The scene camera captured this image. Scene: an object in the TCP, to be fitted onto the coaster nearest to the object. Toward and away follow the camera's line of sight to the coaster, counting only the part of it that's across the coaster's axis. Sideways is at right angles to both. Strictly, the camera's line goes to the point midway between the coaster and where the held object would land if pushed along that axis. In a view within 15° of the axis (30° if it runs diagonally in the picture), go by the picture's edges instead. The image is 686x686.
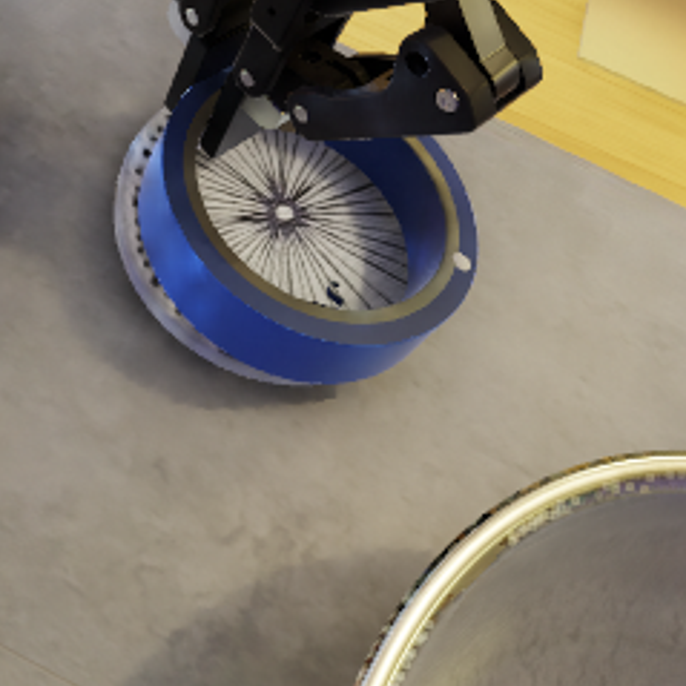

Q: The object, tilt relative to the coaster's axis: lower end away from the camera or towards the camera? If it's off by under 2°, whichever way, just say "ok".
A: Towards
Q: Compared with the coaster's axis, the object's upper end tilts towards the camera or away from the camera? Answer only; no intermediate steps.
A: Away
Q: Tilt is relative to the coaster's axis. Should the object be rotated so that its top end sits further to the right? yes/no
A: no
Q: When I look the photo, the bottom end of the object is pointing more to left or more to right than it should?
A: left
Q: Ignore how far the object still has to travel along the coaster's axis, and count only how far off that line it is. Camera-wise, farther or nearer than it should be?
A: Nearer
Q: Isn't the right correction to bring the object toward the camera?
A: No
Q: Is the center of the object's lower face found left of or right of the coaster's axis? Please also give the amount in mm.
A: 5.2 mm right
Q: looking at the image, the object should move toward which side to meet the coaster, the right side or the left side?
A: the left side
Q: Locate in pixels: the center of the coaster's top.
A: (283, 213)
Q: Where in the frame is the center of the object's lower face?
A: (292, 231)
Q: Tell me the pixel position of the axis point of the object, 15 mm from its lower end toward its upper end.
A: (312, 204)
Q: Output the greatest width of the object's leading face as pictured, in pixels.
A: 327
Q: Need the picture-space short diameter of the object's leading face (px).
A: 250
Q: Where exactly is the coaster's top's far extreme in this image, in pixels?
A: (348, 105)
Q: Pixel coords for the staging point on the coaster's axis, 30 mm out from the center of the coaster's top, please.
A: (312, 161)
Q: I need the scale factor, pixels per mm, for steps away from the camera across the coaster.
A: 2.7
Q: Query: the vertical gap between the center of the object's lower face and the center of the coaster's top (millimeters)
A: 9.2
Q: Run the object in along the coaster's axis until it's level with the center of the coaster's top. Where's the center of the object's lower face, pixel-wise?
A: (283, 246)
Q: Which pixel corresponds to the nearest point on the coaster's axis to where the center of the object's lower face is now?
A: (291, 198)
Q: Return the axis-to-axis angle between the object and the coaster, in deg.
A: 6
